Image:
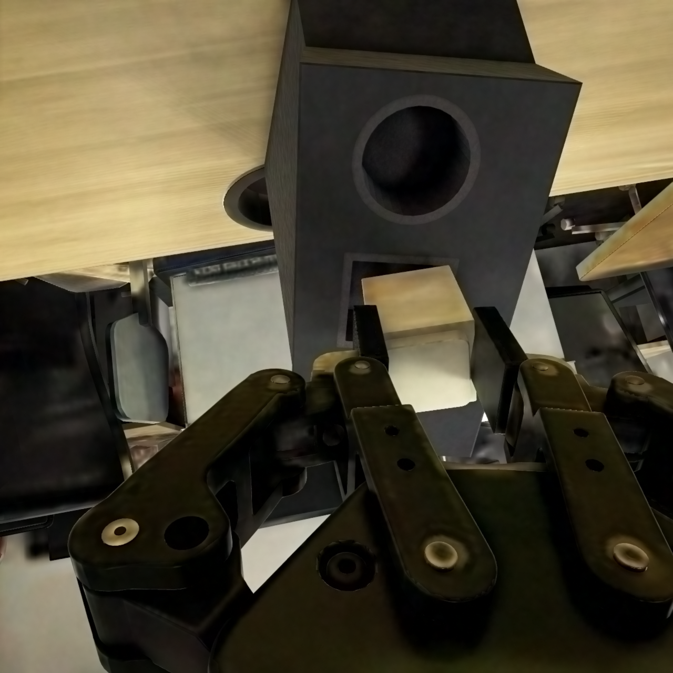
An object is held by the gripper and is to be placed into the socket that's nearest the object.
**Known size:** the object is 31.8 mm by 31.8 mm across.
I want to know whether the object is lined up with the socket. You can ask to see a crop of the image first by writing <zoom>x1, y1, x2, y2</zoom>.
<zoom>320, 180, 530, 390</zoom>
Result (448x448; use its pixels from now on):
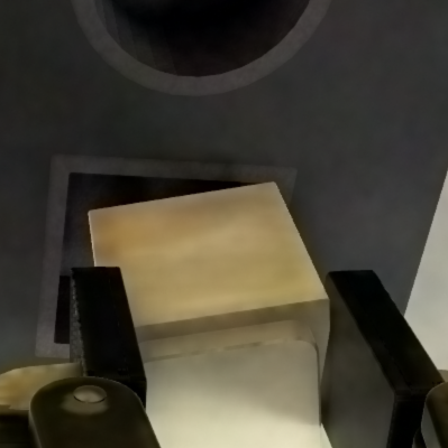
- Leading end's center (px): x=189, y=275
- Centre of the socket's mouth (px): x=159, y=267
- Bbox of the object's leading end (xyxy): [87, 180, 283, 362]
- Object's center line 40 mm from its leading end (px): x=225, y=411
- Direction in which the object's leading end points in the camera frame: [-0.02, -0.54, 0.84]
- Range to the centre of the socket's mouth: 21.0 cm
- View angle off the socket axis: 31.3°
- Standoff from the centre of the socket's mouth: 10.0 mm
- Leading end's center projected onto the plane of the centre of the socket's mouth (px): x=182, y=247

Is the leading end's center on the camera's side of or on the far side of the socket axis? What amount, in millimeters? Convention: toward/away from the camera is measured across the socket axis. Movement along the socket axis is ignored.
Camera's side, 3.1 mm

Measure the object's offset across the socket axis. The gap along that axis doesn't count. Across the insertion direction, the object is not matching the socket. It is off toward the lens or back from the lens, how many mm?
Toward the lens, 3.1 mm.

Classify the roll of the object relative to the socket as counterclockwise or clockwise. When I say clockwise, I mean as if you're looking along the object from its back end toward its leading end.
Counterclockwise

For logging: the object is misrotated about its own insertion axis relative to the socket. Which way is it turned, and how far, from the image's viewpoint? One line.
counterclockwise 13.2 degrees

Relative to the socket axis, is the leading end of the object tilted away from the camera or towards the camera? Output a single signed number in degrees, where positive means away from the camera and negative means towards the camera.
1.1

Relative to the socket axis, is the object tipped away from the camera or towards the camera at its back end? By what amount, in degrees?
Towards, 1.1°

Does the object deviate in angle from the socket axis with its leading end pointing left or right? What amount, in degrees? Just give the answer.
Left, 0.9°

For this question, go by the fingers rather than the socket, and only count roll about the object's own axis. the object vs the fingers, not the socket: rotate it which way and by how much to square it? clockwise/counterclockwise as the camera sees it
clockwise, 9.5°
